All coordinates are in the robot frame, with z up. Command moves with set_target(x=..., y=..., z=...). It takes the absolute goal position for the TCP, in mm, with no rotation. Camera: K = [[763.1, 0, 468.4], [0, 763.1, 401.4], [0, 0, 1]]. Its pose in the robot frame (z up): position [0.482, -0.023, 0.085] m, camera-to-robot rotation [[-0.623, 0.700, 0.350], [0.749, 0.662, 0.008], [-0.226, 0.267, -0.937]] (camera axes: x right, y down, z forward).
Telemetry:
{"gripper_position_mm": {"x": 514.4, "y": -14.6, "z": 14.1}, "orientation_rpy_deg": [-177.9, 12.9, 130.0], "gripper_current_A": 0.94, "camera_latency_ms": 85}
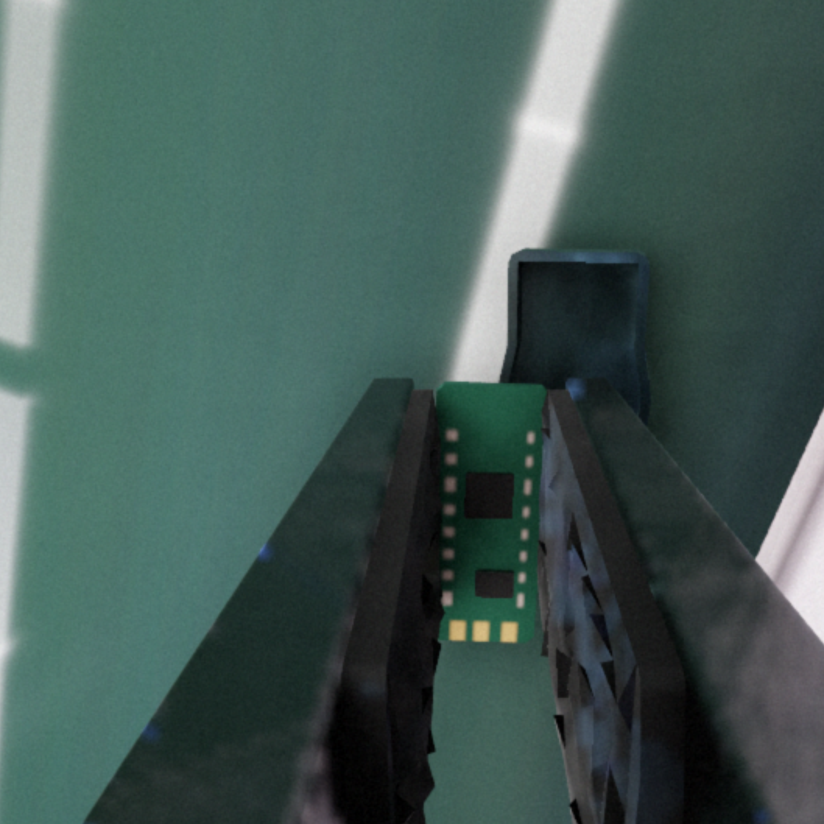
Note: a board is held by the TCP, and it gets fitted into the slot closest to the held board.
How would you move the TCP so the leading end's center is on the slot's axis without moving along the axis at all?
set_target(x=502.6, y=-15.0, z=14.1)

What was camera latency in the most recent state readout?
85 ms

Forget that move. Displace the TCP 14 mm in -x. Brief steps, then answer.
Now at {"x": 514.4, "y": -14.6, "z": 14.1}
Move by {"x": -14.0, "y": 0.0, "z": 0.0}
x: 514.4 - 14.0 = 500.4
y: -14.6 + 0.0 = -14.6
z: 14.1 + 0.0 = 14.1
Final answer: set_target(x=500.4, y=-14.6, z=14.1)
